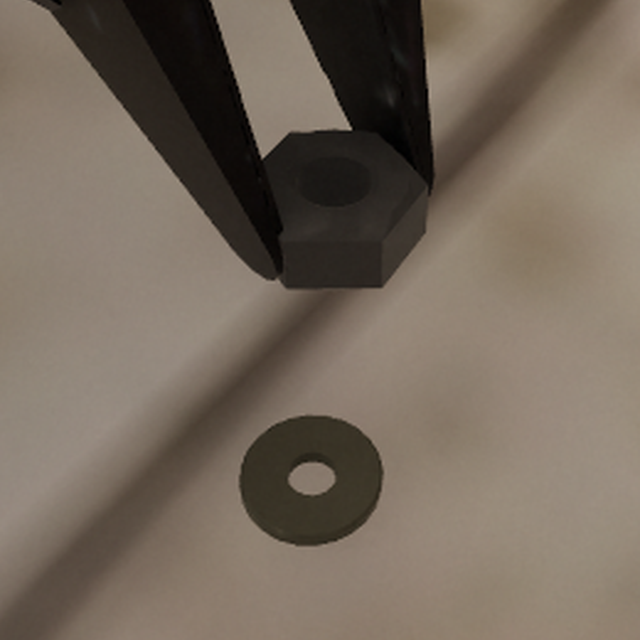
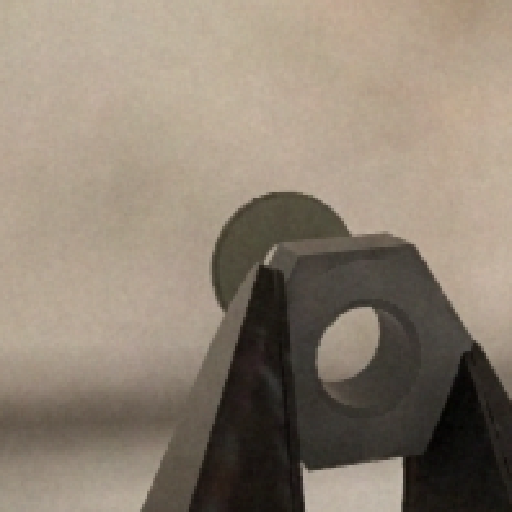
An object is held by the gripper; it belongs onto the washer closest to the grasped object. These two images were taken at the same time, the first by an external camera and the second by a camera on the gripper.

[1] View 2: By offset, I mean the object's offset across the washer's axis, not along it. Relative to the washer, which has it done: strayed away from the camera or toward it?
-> toward

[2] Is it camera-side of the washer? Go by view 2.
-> Yes.

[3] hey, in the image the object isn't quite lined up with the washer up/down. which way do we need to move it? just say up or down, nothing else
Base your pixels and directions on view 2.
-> up

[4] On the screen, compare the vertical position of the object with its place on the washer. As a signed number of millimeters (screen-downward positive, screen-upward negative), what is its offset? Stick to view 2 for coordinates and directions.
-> +4.4 mm

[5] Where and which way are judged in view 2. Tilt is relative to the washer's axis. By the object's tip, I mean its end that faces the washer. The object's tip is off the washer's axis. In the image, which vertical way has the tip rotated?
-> Up

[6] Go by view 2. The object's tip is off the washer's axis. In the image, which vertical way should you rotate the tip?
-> Down

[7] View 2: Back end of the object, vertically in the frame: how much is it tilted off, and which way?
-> 6°, down
